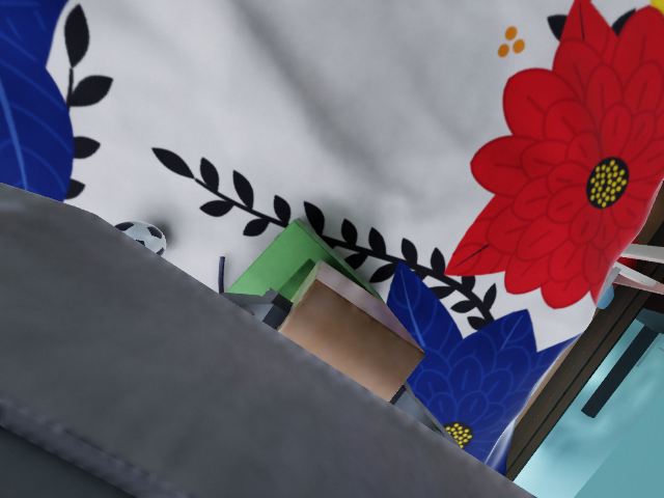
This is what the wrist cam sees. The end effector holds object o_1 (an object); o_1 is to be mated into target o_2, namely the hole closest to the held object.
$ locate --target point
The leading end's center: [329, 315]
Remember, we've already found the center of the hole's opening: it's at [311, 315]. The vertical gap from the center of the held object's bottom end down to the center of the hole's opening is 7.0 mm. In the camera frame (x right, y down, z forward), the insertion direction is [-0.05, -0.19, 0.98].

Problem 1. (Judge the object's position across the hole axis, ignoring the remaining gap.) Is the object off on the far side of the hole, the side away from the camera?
No
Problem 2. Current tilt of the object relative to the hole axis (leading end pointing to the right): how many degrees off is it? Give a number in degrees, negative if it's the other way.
+1
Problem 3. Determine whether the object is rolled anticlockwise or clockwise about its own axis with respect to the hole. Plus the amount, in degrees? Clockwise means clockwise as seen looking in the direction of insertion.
9° anticlockwise
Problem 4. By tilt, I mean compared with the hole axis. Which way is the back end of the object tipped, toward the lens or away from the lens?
Toward the lens
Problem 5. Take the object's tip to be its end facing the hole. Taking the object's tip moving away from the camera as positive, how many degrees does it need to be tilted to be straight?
-5°
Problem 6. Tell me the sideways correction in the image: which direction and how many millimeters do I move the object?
Left, 13.6 mm
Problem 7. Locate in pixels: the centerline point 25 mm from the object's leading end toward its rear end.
[330, 332]
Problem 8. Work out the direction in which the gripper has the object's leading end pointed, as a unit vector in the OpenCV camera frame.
[-0.03, -0.10, 1.00]
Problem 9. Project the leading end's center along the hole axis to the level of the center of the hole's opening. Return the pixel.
[329, 310]
